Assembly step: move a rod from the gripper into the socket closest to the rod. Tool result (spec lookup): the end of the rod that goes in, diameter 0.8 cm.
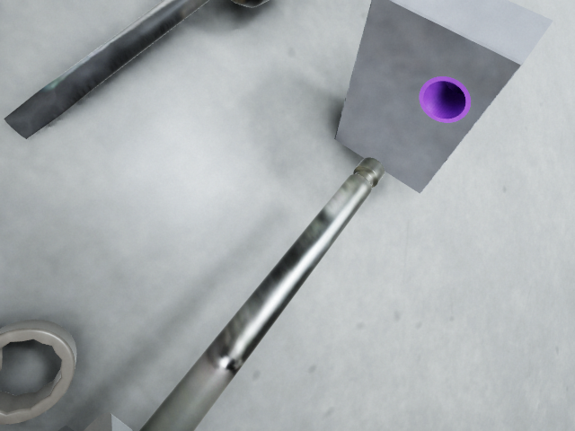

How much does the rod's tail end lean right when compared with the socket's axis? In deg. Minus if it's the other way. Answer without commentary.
2
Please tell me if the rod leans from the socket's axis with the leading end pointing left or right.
Left
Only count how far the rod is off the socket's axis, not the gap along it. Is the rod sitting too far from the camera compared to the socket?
Yes
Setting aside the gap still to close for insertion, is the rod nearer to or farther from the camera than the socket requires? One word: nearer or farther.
farther
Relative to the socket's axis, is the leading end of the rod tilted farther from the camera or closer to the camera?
Farther
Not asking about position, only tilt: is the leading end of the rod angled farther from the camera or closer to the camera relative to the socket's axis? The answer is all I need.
Farther
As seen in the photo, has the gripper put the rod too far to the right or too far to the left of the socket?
It has put it too far to the left.
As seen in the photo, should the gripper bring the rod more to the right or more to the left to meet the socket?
It should bring it more to the right.
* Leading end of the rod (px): [372, 167]
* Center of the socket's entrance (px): [443, 100]
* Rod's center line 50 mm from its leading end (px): [273, 294]
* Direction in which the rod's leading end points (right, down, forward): [0.58, -0.65, 0.49]
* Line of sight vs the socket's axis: 39°
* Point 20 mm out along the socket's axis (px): [408, 144]
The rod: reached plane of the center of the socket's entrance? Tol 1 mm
No
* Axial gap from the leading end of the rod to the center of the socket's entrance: 19.2 mm
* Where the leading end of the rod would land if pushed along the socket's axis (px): [404, 130]
